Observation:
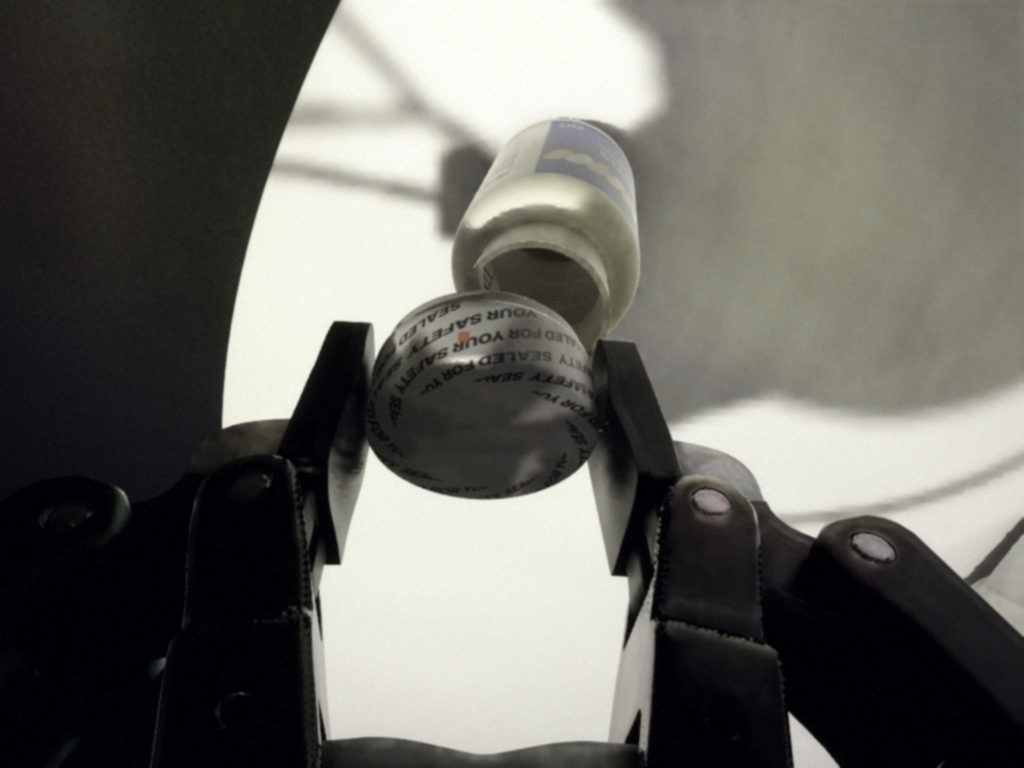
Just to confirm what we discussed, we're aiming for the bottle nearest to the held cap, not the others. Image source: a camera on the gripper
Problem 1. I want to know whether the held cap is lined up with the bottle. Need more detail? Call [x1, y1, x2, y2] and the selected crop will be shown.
[330, 160, 670, 500]
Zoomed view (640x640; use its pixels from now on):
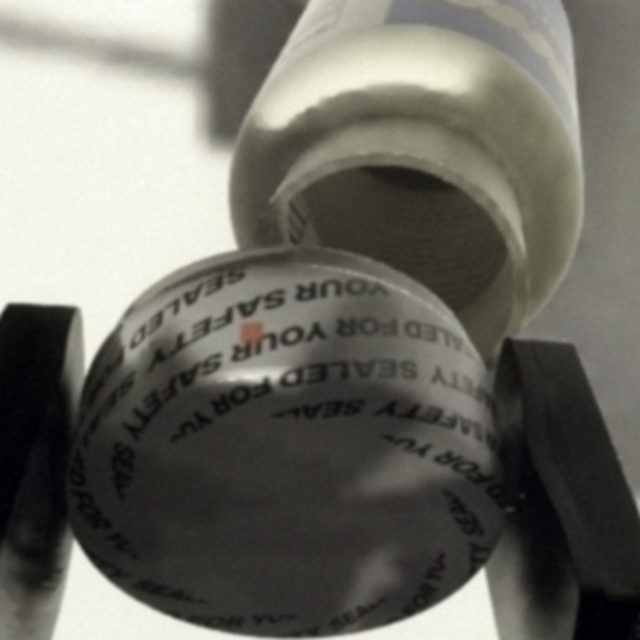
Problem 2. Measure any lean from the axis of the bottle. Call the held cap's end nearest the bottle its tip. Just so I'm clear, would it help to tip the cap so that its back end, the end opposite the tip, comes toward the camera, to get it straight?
Yes
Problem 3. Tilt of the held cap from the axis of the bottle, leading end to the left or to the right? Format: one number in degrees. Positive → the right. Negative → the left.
-10
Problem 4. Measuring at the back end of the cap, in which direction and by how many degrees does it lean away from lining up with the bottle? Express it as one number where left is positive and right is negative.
-10°
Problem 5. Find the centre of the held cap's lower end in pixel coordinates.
(291,386)
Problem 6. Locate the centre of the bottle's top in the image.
(384,288)
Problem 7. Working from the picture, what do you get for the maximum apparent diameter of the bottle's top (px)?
285 px
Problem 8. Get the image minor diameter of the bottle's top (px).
251 px
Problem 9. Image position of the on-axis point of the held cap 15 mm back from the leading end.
(287,505)
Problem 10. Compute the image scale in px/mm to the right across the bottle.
8.7
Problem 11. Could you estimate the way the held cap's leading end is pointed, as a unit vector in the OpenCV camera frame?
[0.00, -0.75, 0.66]
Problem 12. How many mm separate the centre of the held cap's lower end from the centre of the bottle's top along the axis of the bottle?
24 mm
